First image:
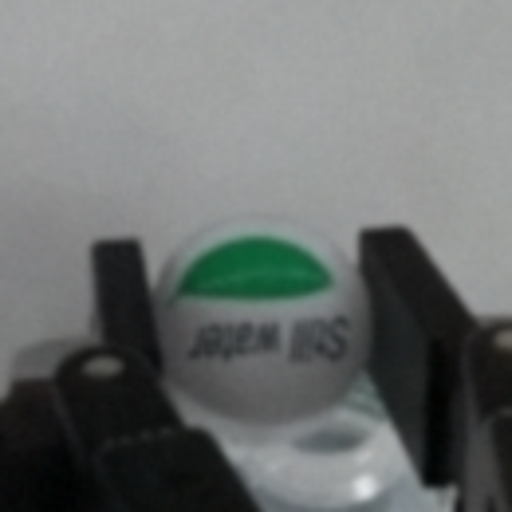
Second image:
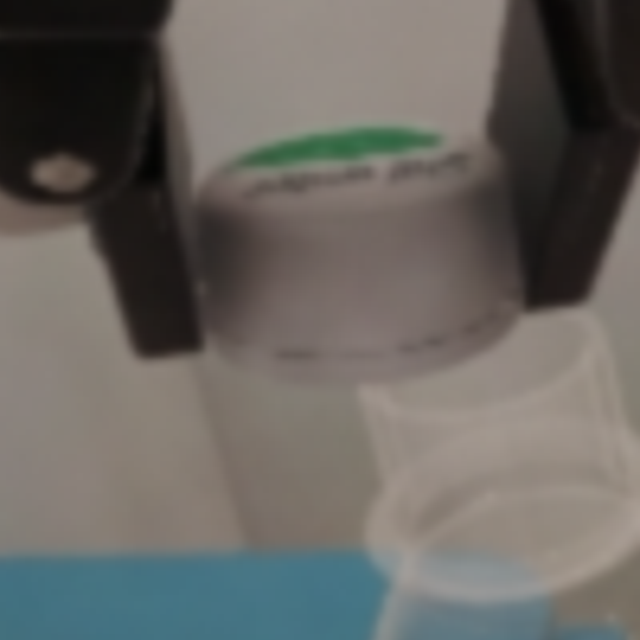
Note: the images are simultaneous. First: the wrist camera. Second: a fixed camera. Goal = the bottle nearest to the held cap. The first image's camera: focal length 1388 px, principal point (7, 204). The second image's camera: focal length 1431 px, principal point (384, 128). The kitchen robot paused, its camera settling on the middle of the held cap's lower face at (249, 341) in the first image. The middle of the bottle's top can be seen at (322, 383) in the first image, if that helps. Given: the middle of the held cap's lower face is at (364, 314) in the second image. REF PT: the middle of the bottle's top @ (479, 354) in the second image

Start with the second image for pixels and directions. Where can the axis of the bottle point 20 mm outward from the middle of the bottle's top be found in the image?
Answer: (434, 170)
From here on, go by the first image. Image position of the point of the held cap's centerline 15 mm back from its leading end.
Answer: (261, 316)
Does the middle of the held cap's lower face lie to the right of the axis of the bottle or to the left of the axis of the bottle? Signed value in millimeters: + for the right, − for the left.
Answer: -10.3
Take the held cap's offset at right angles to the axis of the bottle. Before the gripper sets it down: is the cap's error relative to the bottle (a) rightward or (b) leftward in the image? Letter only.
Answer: b
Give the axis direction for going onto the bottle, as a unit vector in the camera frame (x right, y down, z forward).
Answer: [0.20, 0.35, 0.92]
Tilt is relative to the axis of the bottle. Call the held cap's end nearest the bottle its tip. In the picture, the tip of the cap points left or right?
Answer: left
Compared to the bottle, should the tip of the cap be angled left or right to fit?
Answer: Right.
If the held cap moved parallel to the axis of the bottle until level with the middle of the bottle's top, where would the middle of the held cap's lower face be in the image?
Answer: (251, 349)
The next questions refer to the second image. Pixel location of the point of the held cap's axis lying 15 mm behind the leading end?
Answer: (351, 177)
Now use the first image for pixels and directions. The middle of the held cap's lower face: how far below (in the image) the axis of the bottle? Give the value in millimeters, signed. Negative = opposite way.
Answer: -5.8
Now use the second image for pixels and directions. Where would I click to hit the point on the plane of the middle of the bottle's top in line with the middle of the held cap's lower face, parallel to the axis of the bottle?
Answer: (376, 356)
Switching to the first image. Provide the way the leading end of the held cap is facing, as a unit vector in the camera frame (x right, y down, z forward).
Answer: [0.05, 0.33, 0.94]
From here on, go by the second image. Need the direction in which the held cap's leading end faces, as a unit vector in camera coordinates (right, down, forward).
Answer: [0.09, 0.95, 0.29]
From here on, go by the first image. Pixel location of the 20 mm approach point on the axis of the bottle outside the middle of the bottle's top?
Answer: (323, 350)
